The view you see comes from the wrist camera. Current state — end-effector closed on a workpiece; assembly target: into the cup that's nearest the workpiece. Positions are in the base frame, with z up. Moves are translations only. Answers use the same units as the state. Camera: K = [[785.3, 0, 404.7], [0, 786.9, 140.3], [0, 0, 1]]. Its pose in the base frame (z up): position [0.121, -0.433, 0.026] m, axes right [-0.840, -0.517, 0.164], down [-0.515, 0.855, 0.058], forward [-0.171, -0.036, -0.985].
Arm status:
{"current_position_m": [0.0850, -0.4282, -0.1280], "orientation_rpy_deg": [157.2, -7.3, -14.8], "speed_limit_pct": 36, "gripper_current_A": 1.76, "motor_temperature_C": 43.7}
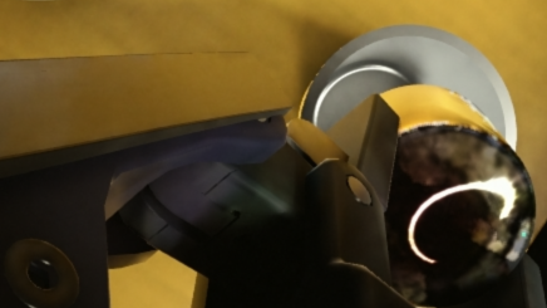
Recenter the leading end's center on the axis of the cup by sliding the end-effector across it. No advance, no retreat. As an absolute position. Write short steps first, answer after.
Now at [0.0850, -0.4282, -0.1280]
Move by [-0.0008, -0.0064, 0.0000]
x: 0.0850 - 0.0008 = 0.0842
y: -0.4282 - 0.0064 = -0.4346
z: -0.1280 + 0.0000 = -0.1280
So: [0.0842, -0.4346, -0.1280]
